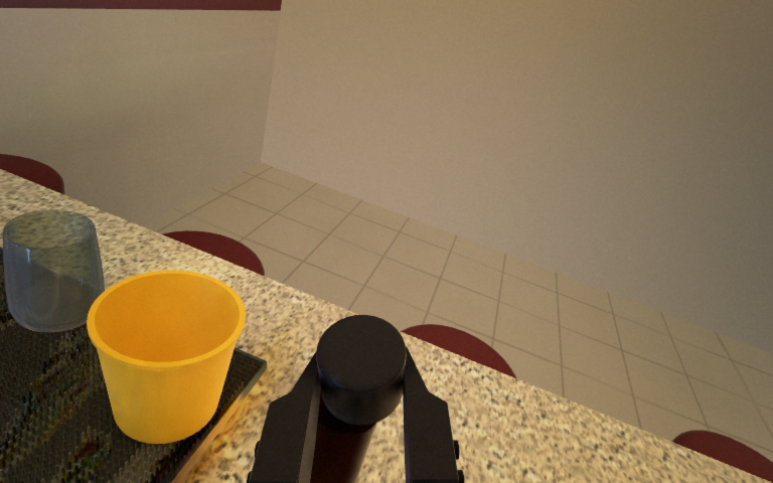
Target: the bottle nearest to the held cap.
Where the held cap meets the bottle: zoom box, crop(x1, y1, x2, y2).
crop(240, 290, 430, 480)
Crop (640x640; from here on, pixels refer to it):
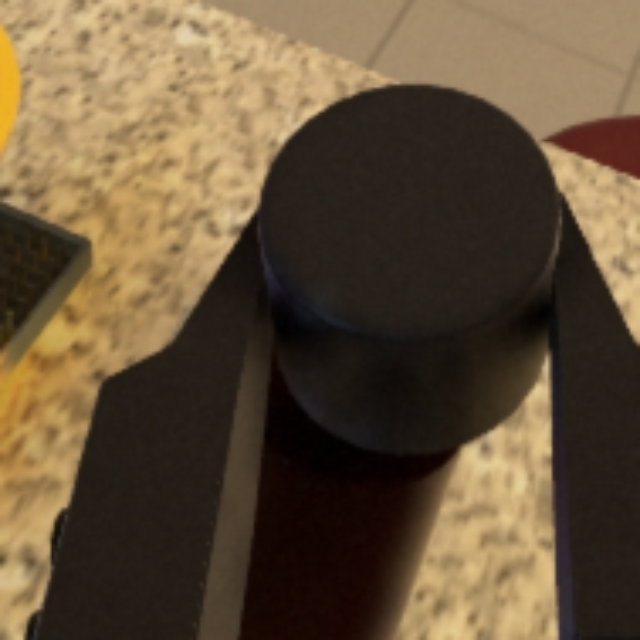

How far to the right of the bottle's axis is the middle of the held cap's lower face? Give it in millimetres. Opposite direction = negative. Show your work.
Lower end at (413, 321), bottle at (357, 378)
Gap along the axis ≈ 10.4 mm
Pushed straight on, it lands at (392, 383)
Its miss has a component of 34.4 px to the right
Scale that way ≈ 8.69 px/mm
Offset = 34.4 / 8.69 = 4.0 mm
=> 4.0

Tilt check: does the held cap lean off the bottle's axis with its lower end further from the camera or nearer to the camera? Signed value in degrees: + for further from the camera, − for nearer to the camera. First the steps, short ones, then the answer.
Lower end at (413, 321)
20 mm back along its center line: (410, 220)
If it were straight, that would be at (456, 192)
The difference has a component of 34.0 px nearer to the camera
At about 6.62 px/mm, that's 34.0 / 6.62 = 5.1 mm
Its back end leans asin(5.1 / 20) = 15° that way, so its lower end points further from the camera
=> 15

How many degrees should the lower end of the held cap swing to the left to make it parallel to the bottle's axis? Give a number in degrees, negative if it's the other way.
11

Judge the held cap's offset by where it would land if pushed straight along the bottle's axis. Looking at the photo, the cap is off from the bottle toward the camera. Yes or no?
No

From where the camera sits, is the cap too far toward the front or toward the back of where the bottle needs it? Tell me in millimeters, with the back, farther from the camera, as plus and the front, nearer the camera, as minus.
+0.9 mm

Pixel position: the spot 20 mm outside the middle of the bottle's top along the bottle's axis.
(397, 255)

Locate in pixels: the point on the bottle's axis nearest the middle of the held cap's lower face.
(377, 315)

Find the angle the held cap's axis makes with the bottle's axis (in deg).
19 degrees
